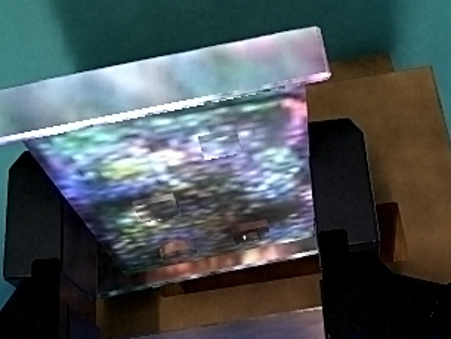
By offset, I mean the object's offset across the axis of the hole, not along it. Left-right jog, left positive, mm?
-10.6 mm
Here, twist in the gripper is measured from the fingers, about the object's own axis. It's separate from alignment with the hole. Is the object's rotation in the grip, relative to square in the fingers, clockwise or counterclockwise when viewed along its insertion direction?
Counterclockwise
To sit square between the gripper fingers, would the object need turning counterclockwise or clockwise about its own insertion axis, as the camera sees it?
Clockwise
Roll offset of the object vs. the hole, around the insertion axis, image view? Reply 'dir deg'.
ccw 3
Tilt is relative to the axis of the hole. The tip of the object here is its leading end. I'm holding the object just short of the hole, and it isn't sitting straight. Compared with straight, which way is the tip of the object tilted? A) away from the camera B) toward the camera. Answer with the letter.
A
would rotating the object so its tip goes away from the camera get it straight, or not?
no
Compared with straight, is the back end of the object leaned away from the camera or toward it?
Toward the camera
